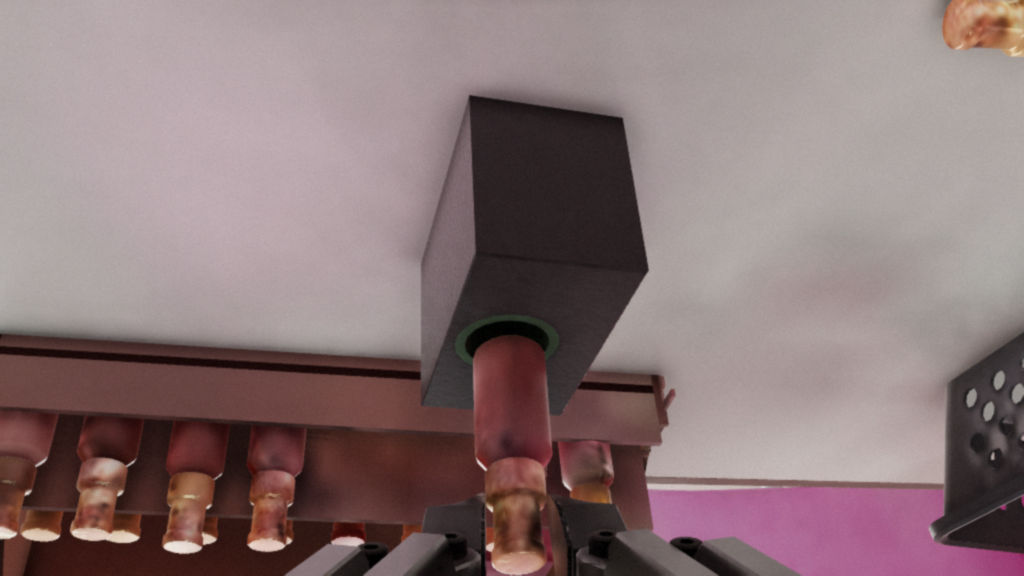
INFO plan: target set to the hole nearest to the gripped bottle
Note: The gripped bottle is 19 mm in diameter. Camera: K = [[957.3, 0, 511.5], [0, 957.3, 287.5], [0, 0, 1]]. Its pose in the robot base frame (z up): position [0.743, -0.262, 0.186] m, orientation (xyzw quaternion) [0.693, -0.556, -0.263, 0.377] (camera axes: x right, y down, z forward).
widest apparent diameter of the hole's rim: 84 px
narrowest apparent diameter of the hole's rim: 45 px
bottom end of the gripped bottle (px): (508, 352)
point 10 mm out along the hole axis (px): (509, 377)
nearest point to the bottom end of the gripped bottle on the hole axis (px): (507, 349)
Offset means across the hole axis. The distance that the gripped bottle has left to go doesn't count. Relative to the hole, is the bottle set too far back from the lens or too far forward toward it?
Too far back from the lens, 1.7 mm.
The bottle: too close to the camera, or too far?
Too far
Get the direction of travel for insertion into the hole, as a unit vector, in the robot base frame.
[0.00, 0.00, -1.00]
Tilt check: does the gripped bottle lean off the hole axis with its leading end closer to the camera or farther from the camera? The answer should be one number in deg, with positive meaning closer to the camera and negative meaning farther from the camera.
-3
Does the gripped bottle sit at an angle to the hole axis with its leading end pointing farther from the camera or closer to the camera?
farther
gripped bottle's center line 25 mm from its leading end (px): (513, 436)
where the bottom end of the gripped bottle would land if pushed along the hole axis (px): (508, 347)
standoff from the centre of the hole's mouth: 1.8 mm
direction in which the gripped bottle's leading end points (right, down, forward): [-0.05, -0.78, 0.62]
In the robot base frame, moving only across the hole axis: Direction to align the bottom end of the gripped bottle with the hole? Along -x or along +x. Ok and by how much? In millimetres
1.5 mm +x
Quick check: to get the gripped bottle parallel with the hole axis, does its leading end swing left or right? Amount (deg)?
0°
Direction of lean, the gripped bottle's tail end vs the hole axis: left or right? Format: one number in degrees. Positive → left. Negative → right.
0
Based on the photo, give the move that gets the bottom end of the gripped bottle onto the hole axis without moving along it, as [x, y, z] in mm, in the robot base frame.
[1.5, 0.8, 0.0]
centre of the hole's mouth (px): (507, 344)
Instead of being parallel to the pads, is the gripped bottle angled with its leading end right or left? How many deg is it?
1° left
